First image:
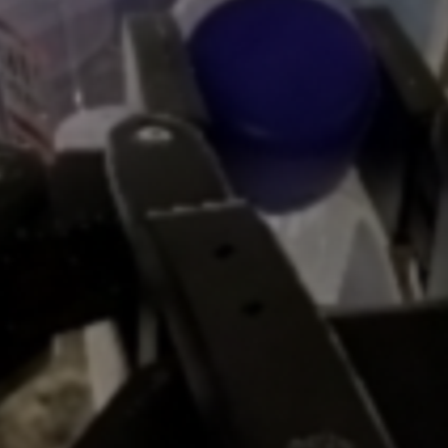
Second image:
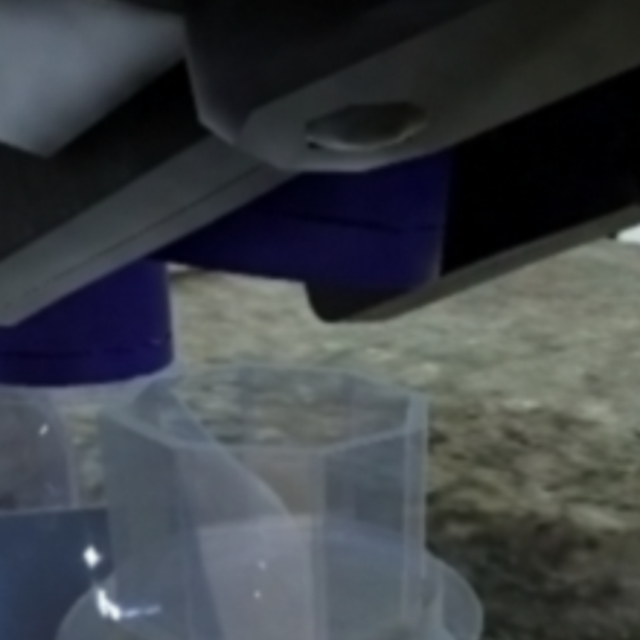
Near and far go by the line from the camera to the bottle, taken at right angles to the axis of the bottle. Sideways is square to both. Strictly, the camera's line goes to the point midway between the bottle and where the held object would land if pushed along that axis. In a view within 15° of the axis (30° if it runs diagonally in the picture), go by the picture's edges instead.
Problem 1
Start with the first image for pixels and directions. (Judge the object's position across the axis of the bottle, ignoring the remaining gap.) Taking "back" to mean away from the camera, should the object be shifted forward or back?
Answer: forward
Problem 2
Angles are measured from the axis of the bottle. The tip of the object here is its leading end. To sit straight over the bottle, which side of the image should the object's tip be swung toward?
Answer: Right
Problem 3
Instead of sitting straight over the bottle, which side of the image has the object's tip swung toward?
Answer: Left
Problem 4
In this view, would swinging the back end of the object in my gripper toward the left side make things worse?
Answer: No
